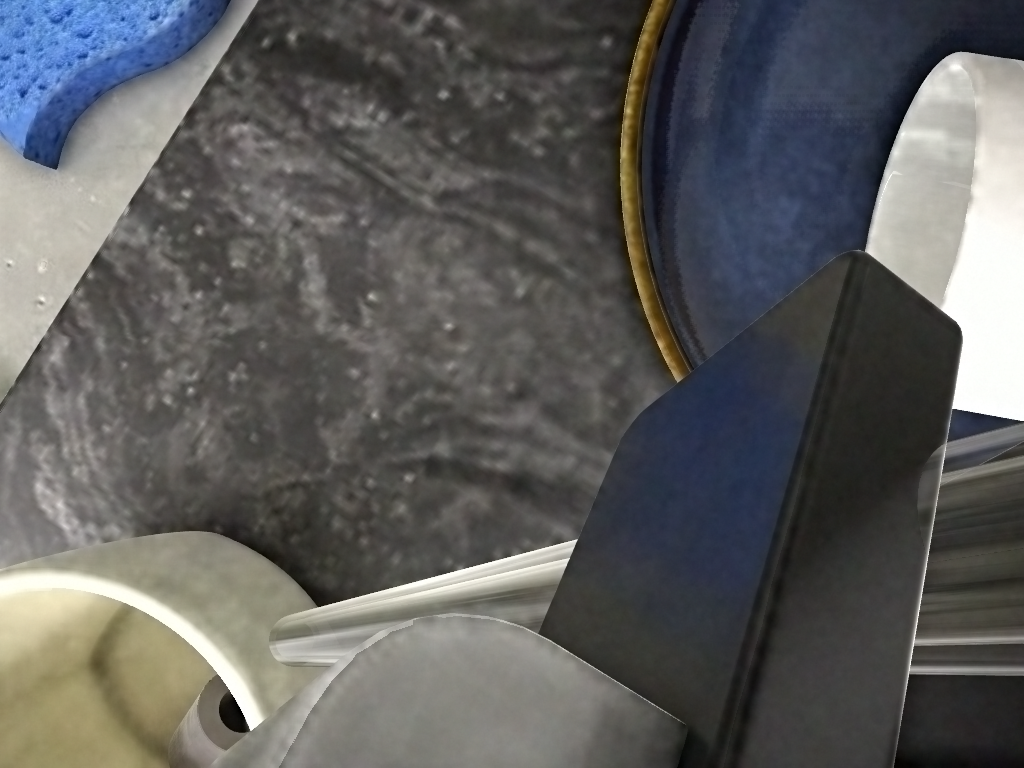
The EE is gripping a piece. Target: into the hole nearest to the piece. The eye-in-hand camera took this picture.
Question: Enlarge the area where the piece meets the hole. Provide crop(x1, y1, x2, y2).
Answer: crop(50, 418, 400, 768)
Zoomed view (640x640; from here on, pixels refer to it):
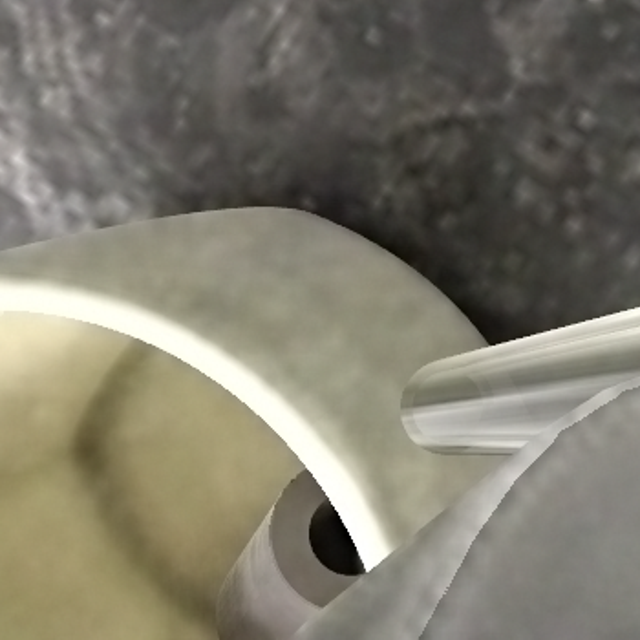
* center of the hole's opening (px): (351, 532)
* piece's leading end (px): (447, 406)
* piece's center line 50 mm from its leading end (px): (537, 395)
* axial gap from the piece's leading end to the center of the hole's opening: 59.6 mm
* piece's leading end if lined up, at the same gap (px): (472, 378)
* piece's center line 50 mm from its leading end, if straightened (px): (590, 223)
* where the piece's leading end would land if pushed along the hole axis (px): (329, 557)
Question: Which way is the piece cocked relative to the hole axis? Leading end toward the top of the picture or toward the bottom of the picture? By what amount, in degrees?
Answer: up, 18°
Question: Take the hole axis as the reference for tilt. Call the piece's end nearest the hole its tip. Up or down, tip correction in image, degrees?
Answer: Down 18°
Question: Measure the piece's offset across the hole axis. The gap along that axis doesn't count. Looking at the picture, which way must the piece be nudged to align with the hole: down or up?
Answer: Up
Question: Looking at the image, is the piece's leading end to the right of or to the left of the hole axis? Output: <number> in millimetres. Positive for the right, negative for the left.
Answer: -2.5
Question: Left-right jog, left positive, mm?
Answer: -2.5 mm
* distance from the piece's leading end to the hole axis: 4.3 mm
